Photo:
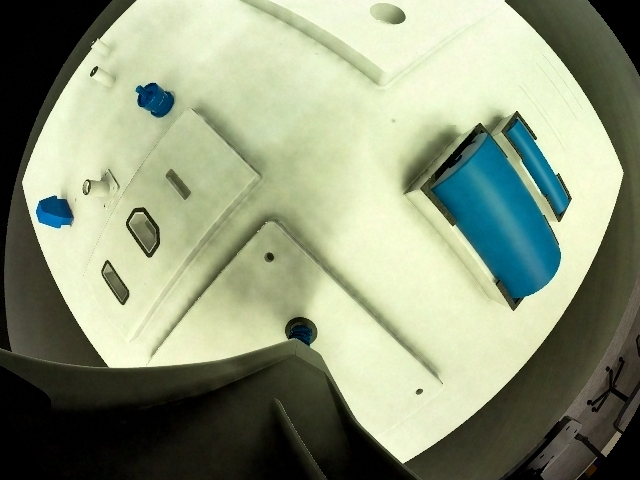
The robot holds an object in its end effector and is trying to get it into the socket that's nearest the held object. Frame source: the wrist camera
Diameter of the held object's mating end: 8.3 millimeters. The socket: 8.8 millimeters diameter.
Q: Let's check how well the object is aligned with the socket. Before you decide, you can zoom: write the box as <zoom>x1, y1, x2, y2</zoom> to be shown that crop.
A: <zoom>240, 280, 340, 380</zoom>
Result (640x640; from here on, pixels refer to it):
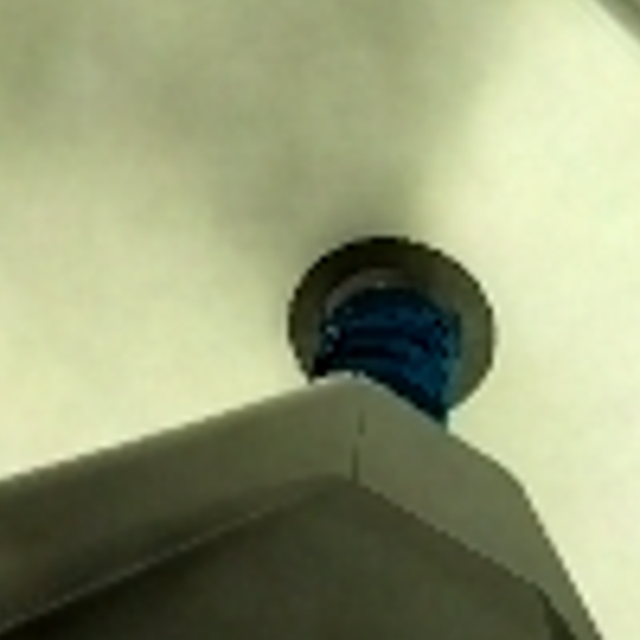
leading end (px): [390, 342]
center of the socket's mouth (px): [391, 333]
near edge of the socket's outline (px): [408, 270]
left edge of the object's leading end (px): [324, 325]
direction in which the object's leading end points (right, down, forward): [0.04, -0.13, 0.99]
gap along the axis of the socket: 1.3 mm
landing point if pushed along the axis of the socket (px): [392, 333]
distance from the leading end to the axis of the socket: 0.1 mm
